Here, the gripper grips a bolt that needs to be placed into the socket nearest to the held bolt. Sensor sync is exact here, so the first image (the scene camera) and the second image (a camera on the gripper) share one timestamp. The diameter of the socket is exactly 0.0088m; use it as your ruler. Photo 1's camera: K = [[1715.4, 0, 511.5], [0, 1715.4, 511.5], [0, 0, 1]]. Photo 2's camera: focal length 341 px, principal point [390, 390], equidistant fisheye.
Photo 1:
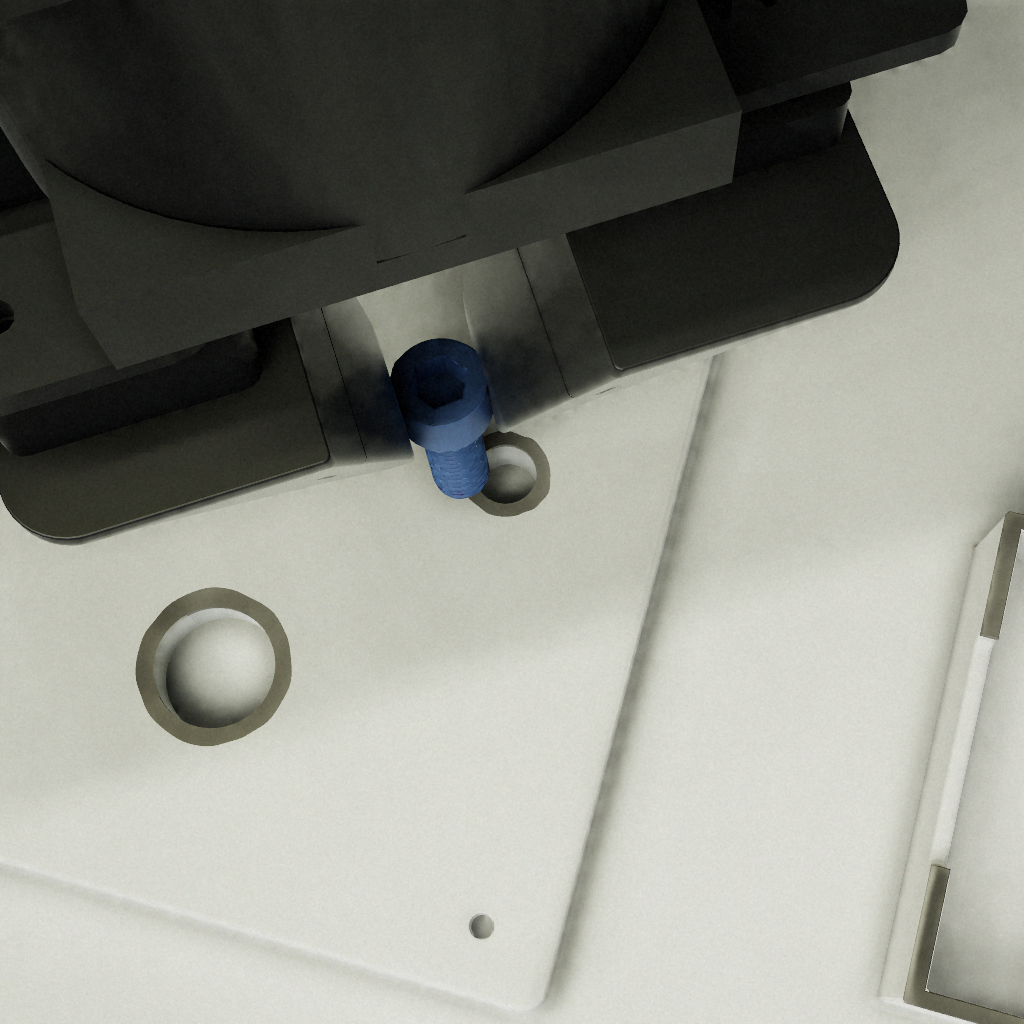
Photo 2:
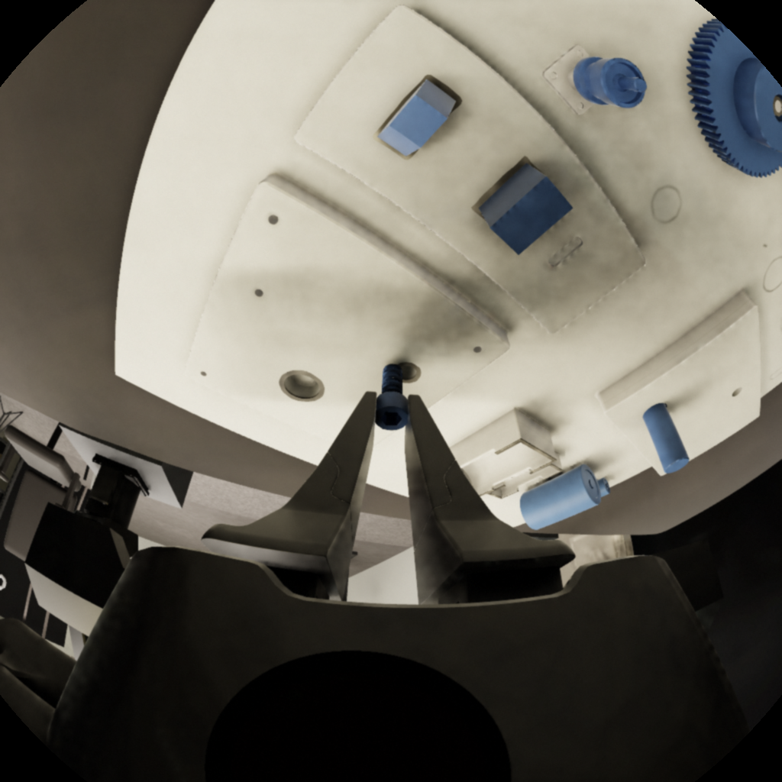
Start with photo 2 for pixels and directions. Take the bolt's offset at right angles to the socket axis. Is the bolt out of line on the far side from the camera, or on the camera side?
On the camera side, 2 mm.

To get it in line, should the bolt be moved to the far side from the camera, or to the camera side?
To the far side from the camera, 2 mm.

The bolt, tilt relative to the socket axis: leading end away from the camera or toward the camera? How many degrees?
8° away

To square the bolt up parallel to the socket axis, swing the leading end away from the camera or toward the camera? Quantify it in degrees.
8° toward
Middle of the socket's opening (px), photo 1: [505, 473]
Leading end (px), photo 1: [461, 472]
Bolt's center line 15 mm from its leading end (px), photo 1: [449, 426]
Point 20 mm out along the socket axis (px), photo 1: [500, 431]
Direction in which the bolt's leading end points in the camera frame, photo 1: [0.07, 0.39, 0.92]
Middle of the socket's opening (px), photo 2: [406, 373]
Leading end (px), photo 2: [392, 370]
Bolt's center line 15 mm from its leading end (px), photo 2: [392, 394]
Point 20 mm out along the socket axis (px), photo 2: [406, 410]
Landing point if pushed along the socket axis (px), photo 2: [392, 369]
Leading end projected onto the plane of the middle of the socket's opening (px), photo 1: [461, 474]

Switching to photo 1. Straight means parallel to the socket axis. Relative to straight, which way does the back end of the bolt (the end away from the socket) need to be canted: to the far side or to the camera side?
Camera side

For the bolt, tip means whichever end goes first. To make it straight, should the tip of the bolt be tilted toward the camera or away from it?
The tip should be tilted 8° away from the camera.
